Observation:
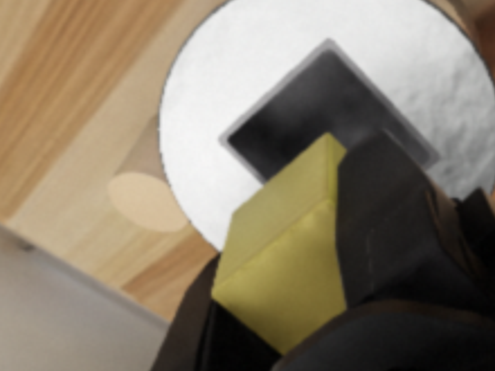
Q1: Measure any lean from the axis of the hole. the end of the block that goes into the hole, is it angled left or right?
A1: left

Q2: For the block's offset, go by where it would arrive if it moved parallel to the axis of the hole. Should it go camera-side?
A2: Yes.

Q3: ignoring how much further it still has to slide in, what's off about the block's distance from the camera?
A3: it's too far

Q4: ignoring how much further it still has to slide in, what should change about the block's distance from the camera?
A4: make it closer

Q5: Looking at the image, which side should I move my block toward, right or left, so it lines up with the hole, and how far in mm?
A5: Left, 1.6 mm
